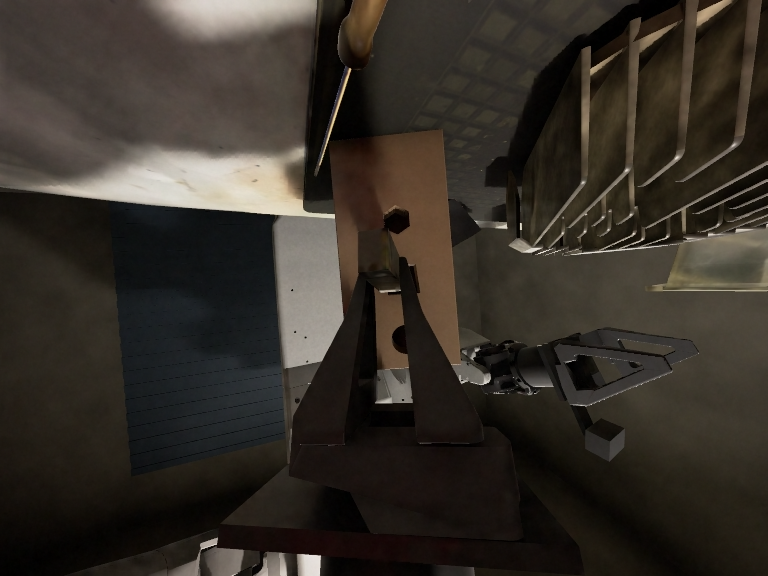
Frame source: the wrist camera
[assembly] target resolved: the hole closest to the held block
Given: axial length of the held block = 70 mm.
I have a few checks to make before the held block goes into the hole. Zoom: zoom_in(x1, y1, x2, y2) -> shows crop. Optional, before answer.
zoom_in(320, 210, 430, 320)
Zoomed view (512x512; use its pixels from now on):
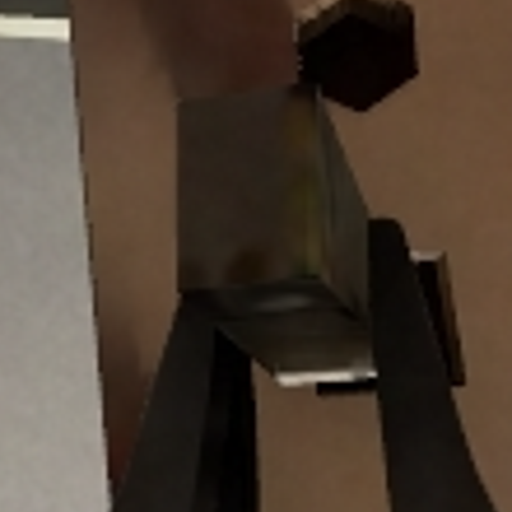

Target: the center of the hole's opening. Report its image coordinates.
(378, 324)

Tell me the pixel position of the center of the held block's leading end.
(334, 326)

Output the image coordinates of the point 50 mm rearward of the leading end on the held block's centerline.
(275, 243)

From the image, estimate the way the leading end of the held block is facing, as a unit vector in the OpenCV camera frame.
[0.15, 0.14, 0.98]

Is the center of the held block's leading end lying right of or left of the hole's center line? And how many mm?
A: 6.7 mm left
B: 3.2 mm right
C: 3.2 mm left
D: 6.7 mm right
A

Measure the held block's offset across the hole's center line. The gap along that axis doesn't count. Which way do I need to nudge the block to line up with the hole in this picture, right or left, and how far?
Right, 6.7 mm

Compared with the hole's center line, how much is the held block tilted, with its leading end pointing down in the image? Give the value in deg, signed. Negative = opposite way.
8.6

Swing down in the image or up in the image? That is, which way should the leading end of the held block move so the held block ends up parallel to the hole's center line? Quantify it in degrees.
up, 8.6°

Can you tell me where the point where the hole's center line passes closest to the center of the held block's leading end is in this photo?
(380, 324)
